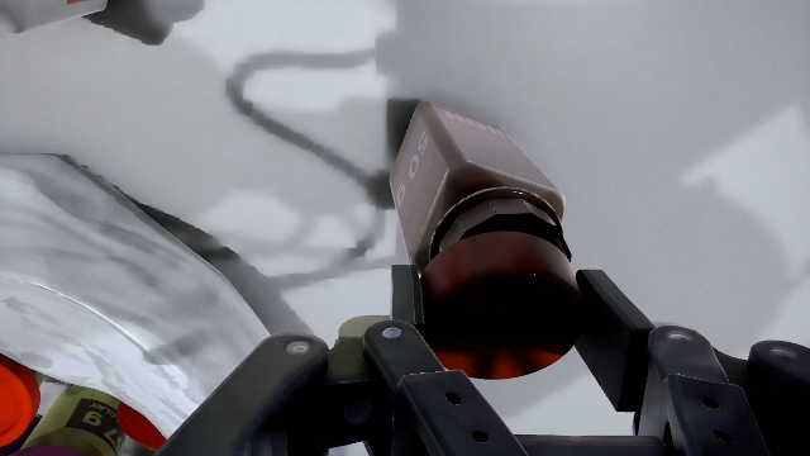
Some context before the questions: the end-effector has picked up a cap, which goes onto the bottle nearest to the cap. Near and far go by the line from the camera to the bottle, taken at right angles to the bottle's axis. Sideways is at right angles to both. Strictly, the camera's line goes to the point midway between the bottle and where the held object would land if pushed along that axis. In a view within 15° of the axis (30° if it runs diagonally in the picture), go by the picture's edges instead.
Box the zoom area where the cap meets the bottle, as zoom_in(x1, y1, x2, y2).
zoom_in(370, 196, 630, 456)
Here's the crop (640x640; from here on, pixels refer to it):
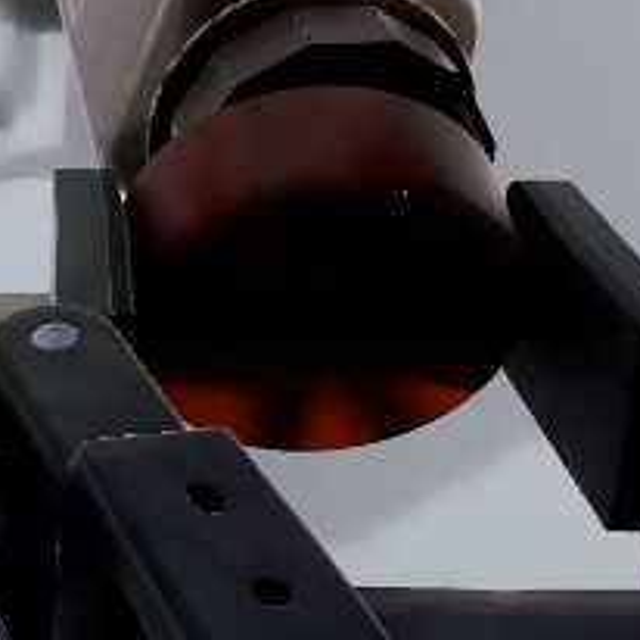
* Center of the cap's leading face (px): (307, 234)
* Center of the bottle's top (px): (340, 187)
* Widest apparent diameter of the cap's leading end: 389 px
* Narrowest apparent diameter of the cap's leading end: 276 px
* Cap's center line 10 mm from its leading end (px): (320, 299)
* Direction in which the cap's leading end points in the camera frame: [-0.01, -0.62, 0.79]
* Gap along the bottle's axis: 6.6 mm
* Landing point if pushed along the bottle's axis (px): (293, 205)
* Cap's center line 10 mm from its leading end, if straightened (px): (330, 283)
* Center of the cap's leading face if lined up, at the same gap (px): (356, 215)
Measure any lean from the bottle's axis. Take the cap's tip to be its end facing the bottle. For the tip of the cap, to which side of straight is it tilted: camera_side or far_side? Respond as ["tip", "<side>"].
["tip", "camera_side"]
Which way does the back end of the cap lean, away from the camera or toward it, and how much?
Away from the camera, 9 degrees.
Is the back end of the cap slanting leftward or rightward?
It slants leftward.
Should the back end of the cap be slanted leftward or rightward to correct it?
It should be slanted rightward.
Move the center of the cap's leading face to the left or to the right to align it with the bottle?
Right
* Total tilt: 14 degrees
